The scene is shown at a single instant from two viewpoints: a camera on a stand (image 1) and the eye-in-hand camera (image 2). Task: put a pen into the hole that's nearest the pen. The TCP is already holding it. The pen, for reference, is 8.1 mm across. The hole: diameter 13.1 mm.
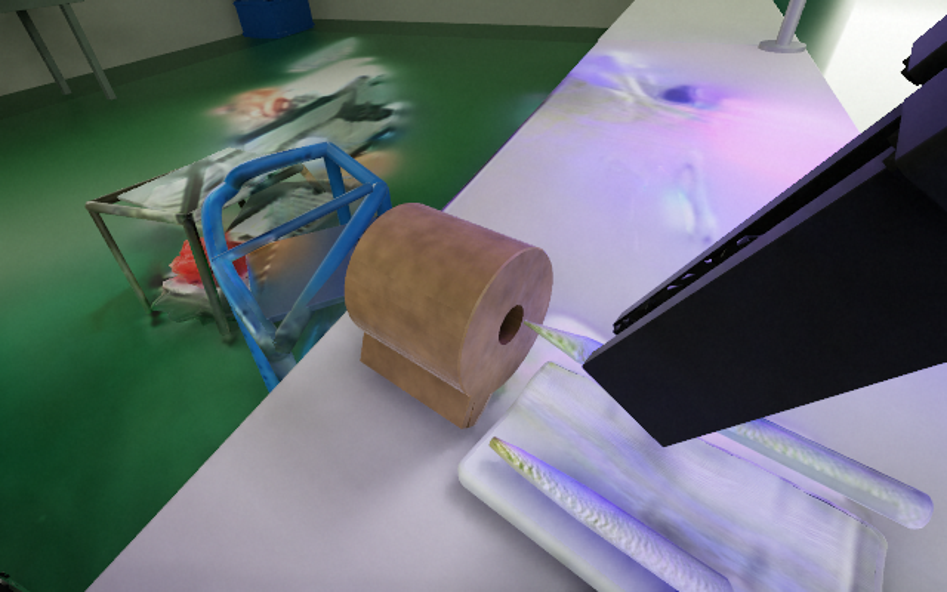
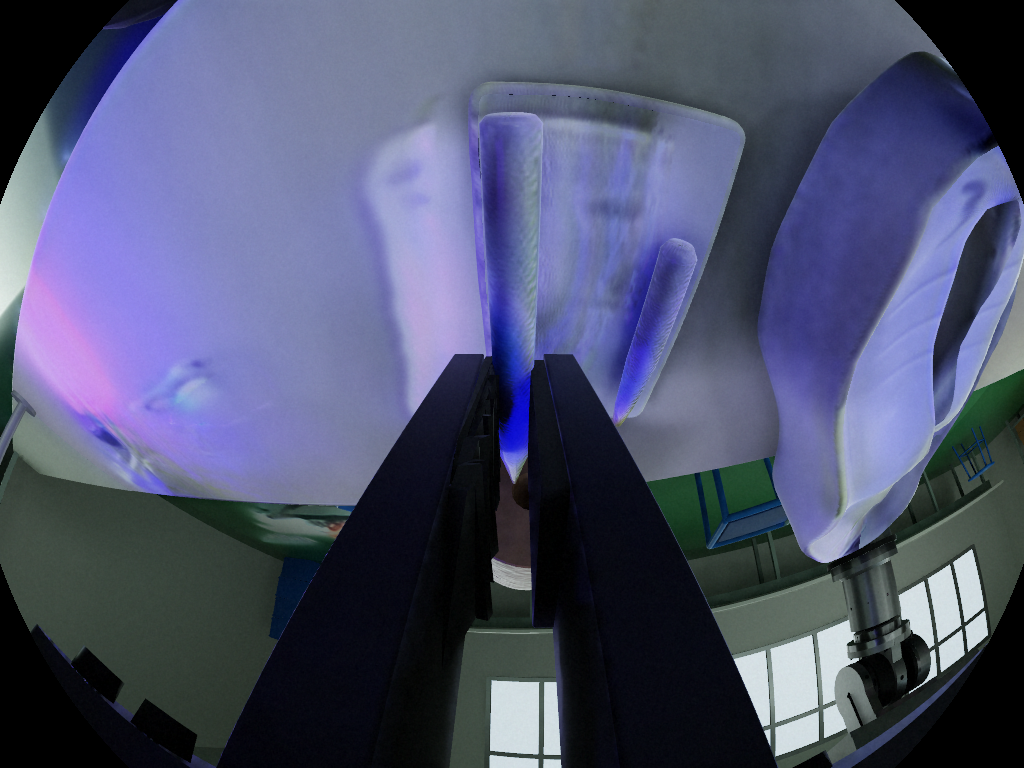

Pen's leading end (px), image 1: [524, 321]
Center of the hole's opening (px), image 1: [511, 325]
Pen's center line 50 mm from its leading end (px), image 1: [686, 399]
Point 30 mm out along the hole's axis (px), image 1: [602, 369]
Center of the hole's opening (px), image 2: [532, 490]
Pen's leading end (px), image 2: [514, 482]
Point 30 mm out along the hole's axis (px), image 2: [539, 442]
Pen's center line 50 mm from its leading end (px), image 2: [513, 374]
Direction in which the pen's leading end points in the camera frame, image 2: [0.01, 0.65, 0.76]
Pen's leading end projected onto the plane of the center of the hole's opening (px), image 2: [514, 483]
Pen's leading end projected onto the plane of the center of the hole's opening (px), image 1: [521, 320]
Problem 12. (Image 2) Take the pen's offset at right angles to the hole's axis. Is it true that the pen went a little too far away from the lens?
Yes
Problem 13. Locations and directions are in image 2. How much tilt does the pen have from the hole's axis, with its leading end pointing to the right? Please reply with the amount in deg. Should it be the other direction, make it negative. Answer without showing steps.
1
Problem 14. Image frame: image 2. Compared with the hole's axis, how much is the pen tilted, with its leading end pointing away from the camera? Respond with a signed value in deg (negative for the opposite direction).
-1
